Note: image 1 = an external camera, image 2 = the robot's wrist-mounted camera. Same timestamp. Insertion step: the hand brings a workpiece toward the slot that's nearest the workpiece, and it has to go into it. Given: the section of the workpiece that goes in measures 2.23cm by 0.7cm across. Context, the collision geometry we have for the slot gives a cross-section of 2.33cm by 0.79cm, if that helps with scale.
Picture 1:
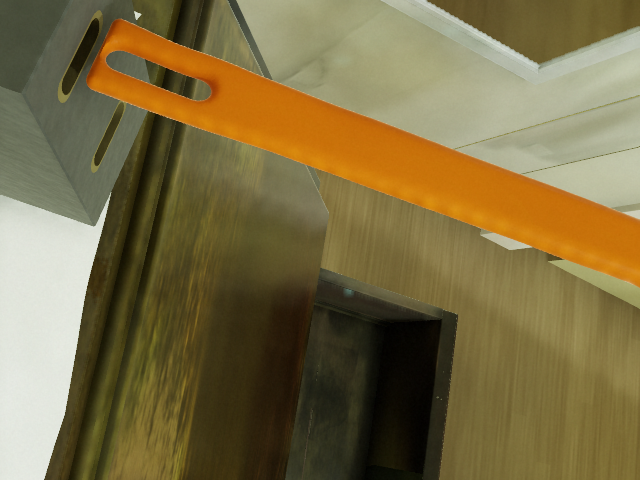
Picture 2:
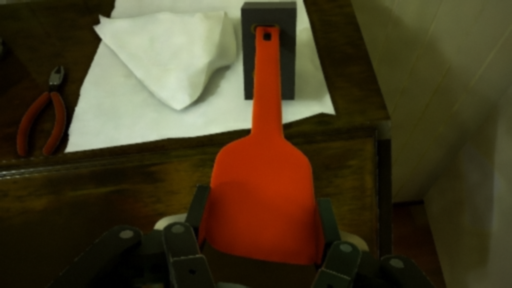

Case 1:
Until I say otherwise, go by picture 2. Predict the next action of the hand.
Tilt the workpiece's back end 3 degrees left and 10 degrees up in the image, pivoting on its leading end. Roll it 4 degrees counterclockwise, as seen from its back end. Move the workpiece 0.27 cm left and 0.05 cm down in the image. Then push it straight in.
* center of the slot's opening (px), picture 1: (81, 56)
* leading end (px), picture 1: (98, 51)
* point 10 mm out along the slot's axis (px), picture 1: (116, 68)
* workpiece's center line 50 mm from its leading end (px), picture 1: (275, 119)
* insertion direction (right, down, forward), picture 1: [-0.95, -0.32, 0.01]
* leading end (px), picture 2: (267, 29)
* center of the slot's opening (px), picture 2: (265, 29)
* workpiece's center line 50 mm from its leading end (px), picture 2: (267, 53)
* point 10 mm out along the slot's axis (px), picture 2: (264, 31)
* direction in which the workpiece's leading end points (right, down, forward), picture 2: [0.03, -0.63, 0.77]
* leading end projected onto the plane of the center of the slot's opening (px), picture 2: (268, 28)
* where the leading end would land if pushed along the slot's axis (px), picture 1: (85, 47)
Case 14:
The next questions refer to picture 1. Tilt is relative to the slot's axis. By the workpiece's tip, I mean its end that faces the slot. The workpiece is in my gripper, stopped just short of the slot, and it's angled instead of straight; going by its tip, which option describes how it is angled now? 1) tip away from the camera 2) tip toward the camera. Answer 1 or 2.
2
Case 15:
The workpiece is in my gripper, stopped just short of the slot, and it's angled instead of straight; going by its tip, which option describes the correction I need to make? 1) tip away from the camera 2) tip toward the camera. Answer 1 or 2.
1
